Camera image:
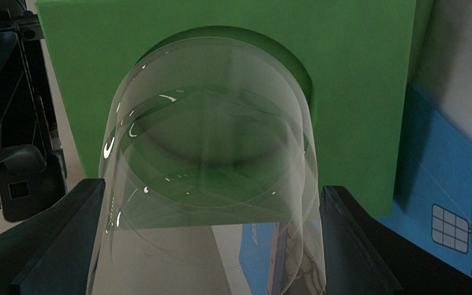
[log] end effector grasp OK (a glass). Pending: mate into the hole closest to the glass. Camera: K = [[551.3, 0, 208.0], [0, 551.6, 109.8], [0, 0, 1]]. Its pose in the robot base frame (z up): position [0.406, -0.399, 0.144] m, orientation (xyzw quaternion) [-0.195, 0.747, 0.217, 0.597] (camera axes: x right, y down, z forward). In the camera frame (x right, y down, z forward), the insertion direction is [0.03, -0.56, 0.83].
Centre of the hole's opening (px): [218, 115]
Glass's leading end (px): [209, 130]
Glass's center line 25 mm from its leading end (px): [208, 162]
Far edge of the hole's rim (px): [216, 188]
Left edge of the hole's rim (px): [121, 112]
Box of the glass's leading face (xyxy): [109, 35, 309, 211]
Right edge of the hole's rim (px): [316, 117]
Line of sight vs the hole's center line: 34 deg
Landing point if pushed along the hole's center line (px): [210, 115]
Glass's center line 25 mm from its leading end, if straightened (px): [207, 169]
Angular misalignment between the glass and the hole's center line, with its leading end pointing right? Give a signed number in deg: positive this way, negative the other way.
0
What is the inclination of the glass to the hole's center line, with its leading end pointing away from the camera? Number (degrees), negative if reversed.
7
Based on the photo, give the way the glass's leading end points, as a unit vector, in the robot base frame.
[0.97, 0.12, -0.23]
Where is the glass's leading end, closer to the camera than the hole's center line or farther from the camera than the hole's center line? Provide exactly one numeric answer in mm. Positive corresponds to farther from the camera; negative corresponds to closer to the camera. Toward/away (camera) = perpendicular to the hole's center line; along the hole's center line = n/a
0.6
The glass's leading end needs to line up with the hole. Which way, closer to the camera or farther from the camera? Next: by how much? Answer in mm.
0.6 mm closer
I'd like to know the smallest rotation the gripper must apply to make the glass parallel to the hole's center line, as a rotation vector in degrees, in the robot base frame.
[-2, 0, -7]
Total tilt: 7 deg
